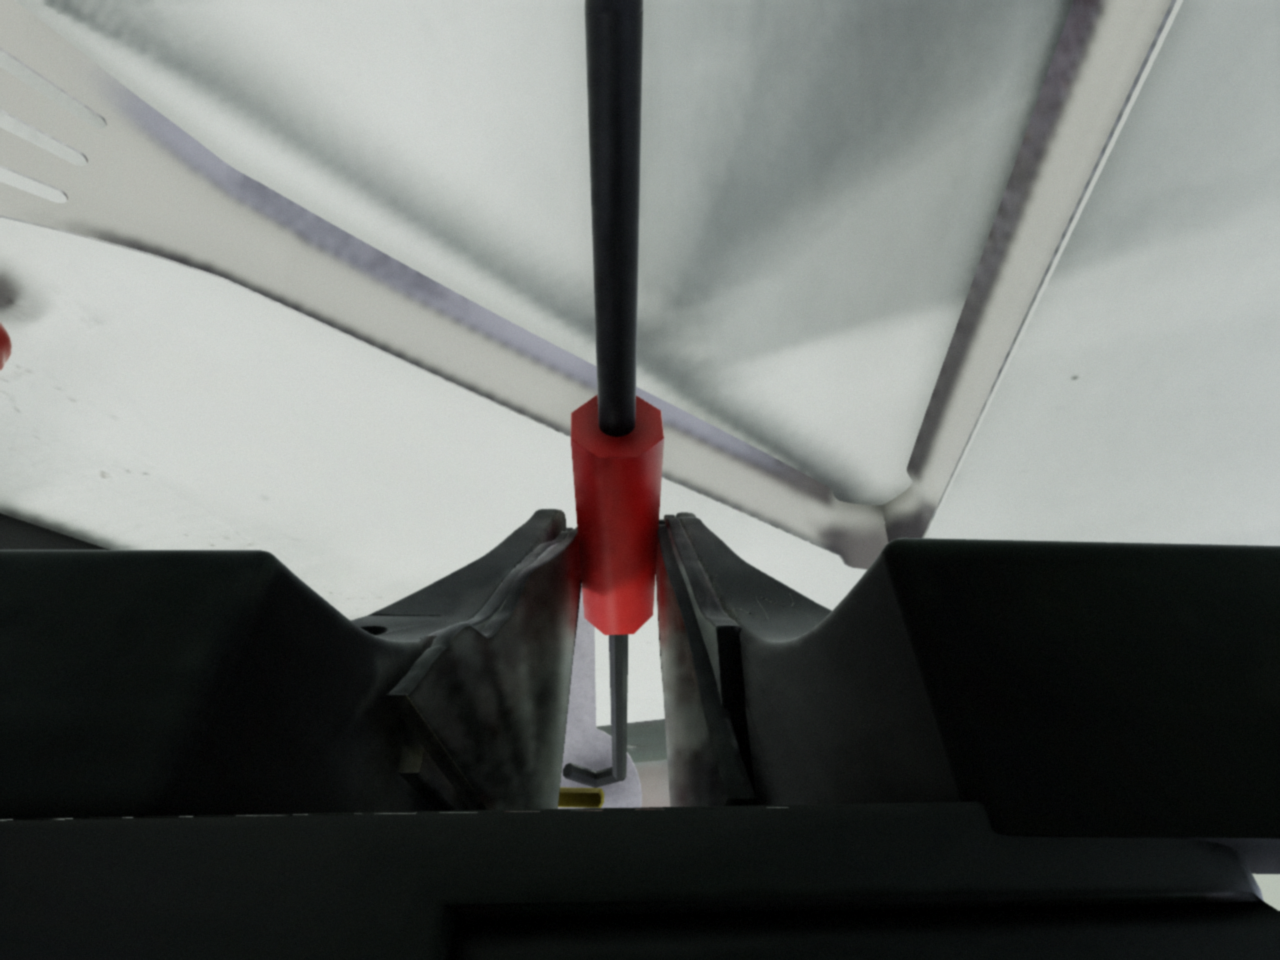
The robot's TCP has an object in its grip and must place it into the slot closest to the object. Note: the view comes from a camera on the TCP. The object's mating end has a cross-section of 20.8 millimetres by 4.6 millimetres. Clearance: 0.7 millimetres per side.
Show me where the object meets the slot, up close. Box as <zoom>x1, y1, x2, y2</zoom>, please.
<zoom>510, 690, 690, 870</zoom>
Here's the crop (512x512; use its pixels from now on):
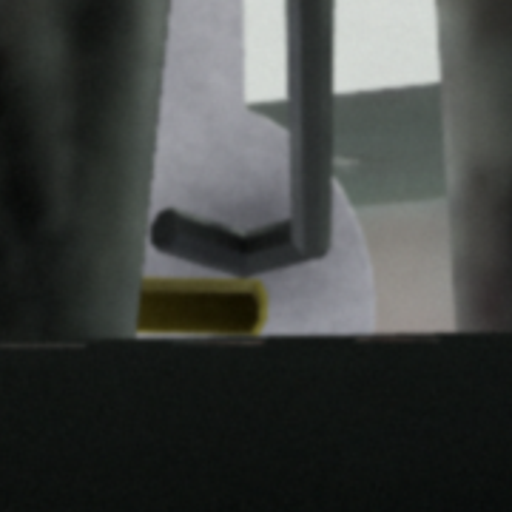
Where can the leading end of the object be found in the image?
[246, 261]
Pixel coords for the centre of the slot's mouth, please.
[171, 305]
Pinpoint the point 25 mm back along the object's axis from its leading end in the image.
[240, 184]
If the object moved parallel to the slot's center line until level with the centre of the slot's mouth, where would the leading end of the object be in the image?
[245, 280]
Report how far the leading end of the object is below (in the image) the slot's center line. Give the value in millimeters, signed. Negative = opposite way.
-3.0
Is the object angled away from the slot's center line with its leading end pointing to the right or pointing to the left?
Right
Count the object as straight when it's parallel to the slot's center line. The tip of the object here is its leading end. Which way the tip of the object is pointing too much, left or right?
It points too much to the right.
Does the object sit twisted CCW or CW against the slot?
It sits twisted 3° CCW.
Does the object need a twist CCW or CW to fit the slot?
It needs a 3° twist CW.
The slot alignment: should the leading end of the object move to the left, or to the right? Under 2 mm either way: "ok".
Left
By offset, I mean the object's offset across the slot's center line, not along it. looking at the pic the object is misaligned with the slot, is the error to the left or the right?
to the right
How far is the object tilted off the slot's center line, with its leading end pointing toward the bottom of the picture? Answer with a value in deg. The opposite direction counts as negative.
+10
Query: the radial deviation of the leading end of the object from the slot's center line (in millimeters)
9.6 mm
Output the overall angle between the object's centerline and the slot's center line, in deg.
11°
